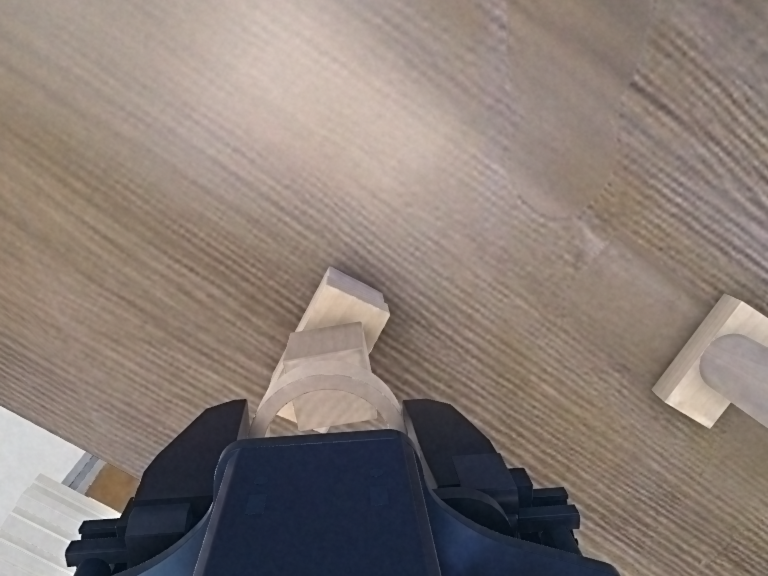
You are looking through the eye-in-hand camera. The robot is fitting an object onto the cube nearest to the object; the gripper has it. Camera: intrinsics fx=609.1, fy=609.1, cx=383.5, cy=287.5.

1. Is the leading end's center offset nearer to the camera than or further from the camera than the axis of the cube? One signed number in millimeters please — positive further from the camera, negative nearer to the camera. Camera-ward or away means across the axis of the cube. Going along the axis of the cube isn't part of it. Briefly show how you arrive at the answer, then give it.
Leading end at x=330, y=432, cube at x=330, y=390
Gap along the axis ≈ 48.6 mm
Pushed straight on, it lands at x=333, y=366
Its miss has a component of 24.3 px nearer to the camera
Scale that way ≈ 2.6 px/mm
Offset = 24.3 / 2.6 = 9.3 mm
Answer: -9.3
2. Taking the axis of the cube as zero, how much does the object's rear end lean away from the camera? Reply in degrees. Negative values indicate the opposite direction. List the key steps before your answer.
If it were straight, the object would be seen about 28° from end-on
It's seen about 20° from end-on
Its rear end leans 28 - 20 = 8° nearer to the camera, so its leading end points further from the camera
Answer: -8
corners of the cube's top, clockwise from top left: x=281, y=360, x=364, y=346, x=377, y=419, x=297, y=433
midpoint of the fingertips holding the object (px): x=329, y=434
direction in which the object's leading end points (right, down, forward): [-0.07, -0.11, 0.99]
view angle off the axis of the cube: 24°
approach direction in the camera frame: [-0.06, -0.25, 0.97]
